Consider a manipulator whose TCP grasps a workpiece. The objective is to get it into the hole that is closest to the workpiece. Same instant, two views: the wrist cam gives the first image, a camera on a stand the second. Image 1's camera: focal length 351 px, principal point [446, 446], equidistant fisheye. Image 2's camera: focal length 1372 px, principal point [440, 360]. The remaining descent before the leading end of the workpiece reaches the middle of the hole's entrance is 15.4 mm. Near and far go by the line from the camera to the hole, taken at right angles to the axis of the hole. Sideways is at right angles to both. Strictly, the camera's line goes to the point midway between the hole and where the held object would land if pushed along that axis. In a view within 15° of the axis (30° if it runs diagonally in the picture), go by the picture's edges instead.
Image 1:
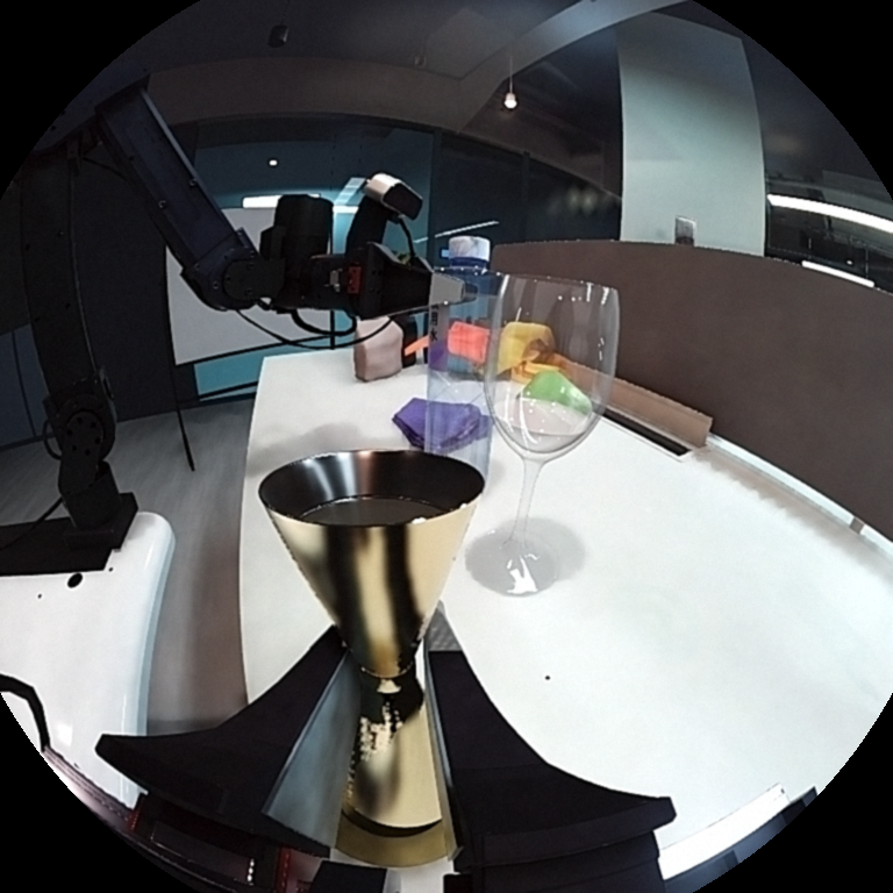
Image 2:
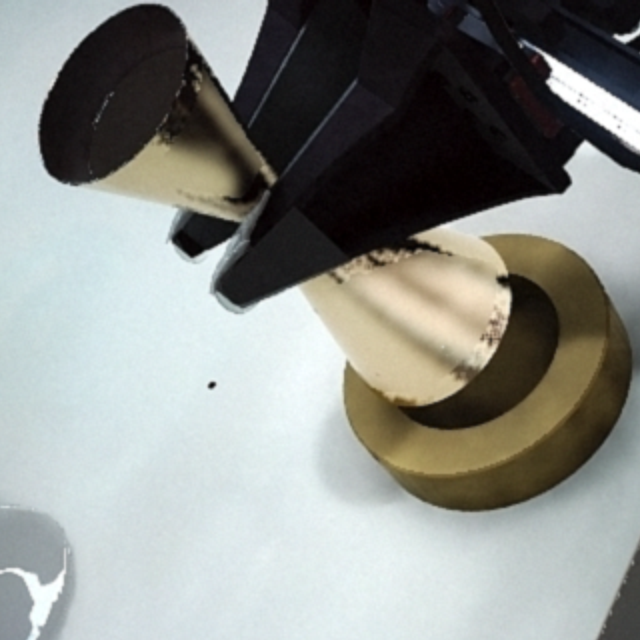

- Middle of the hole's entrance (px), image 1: [392, 783]
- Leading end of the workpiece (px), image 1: [403, 770]
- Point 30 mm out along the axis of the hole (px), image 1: [386, 771]
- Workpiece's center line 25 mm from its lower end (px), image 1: [399, 743]
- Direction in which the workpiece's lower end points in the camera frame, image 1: [-0.02, 0.97, 0.23]
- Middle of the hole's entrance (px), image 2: [470, 348]
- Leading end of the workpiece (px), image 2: [429, 317]
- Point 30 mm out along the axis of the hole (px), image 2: [427, 288]
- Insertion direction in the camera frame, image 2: [0.41, 0.53, 0.74]
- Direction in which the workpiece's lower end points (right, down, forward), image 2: [0.54, 0.36, 0.76]
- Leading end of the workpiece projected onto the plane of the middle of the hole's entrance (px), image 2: [451, 347]
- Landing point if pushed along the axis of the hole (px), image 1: [405, 776]

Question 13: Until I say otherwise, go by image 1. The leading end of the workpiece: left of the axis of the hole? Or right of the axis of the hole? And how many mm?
5.2 mm right

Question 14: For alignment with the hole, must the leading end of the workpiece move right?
No

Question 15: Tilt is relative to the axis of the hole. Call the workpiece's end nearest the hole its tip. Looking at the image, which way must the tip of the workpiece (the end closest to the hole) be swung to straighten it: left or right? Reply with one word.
left

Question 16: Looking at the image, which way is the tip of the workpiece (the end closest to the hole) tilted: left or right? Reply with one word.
right

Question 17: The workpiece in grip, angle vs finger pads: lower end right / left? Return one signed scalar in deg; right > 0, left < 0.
0

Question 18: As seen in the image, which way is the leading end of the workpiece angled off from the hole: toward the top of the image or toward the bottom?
bottom

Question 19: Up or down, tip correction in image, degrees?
Up 12°

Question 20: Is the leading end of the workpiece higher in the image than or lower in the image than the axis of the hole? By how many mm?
3.7 mm higher

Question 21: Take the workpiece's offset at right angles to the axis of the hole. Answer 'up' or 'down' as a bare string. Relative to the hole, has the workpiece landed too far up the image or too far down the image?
up
